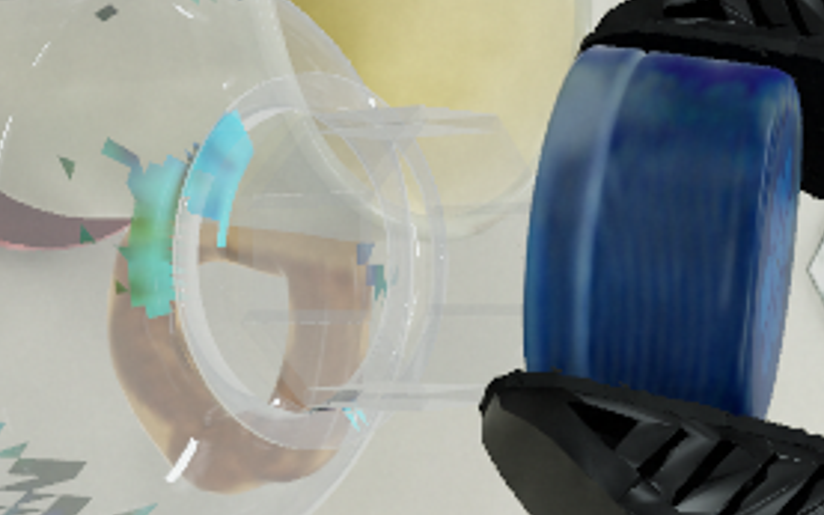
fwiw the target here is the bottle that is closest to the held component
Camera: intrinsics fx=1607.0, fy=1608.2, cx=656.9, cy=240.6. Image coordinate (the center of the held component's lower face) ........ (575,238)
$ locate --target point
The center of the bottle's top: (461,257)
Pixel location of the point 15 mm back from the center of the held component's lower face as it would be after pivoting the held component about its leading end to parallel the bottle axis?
(736,233)
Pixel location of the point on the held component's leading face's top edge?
(595,46)
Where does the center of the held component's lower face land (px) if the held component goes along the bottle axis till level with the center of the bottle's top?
(498,240)
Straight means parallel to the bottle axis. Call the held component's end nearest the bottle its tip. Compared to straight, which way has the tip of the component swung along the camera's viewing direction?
Toward the camera
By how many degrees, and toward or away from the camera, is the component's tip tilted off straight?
22 degrees, toward the camera.
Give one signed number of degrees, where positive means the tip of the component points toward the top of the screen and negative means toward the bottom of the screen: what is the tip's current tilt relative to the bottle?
8
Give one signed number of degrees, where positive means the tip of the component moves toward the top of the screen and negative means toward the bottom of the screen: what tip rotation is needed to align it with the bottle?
-8
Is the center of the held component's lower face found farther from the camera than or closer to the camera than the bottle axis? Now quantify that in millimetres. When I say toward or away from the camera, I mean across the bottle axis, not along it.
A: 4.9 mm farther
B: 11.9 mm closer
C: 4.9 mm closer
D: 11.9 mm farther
A
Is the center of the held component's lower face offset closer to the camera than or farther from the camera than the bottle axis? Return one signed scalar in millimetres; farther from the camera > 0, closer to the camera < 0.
4.9
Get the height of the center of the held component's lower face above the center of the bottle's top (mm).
7.8 mm
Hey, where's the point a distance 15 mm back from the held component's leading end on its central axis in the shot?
(758,258)
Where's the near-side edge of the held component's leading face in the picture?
(523,250)
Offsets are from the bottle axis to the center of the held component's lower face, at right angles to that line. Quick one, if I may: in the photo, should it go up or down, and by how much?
Down, 1.3 mm
